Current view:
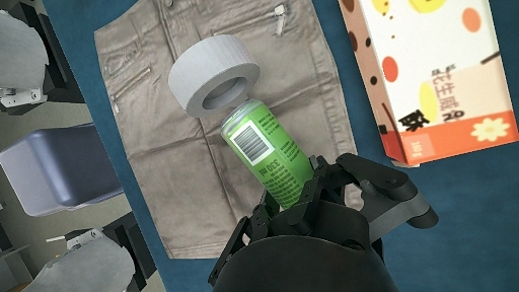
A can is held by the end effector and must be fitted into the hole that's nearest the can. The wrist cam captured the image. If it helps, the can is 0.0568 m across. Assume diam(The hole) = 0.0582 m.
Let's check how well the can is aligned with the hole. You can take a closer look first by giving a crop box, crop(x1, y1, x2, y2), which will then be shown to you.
crop(130, 40, 360, 270)
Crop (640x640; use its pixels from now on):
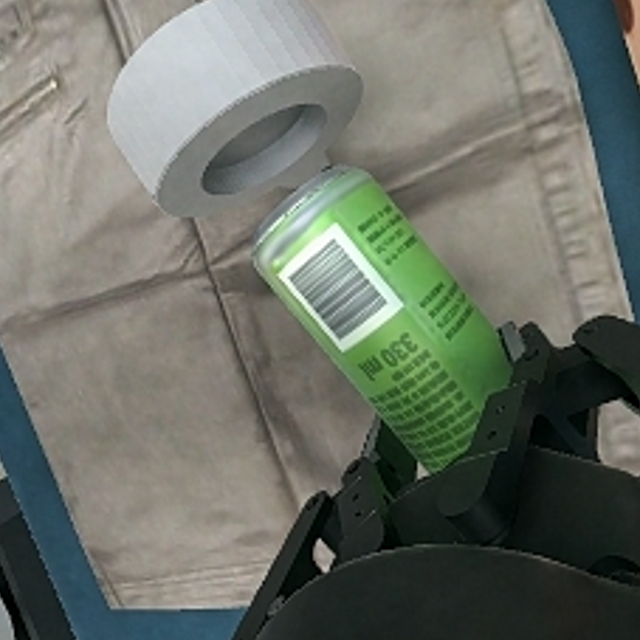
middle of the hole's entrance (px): [266, 153]
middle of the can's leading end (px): [299, 204]
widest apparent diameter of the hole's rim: 146 px
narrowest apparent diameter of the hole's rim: 55 px
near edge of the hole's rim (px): [249, 126]
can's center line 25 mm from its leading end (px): [340, 254]
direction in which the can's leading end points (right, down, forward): [-0.64, -0.77, -0.05]
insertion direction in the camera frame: [-0.54, -0.84, -0.02]
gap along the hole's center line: 26.3 mm
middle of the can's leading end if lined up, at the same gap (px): [302, 208]
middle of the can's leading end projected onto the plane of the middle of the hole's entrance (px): [261, 147]

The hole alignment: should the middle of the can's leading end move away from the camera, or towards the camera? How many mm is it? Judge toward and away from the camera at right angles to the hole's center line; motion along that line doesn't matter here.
Can't tell exactly from this view: somewhere between 2.0 mm towards and 11.0 mm away. I'd look again from closer, or from another side.

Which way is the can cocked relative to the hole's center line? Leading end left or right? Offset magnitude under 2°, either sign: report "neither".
left

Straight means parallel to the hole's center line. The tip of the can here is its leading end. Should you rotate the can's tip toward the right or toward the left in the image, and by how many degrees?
Toward the right, 7°

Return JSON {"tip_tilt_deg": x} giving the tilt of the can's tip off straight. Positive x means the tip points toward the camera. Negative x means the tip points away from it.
{"tip_tilt_deg": 2}

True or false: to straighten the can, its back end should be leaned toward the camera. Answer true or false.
true
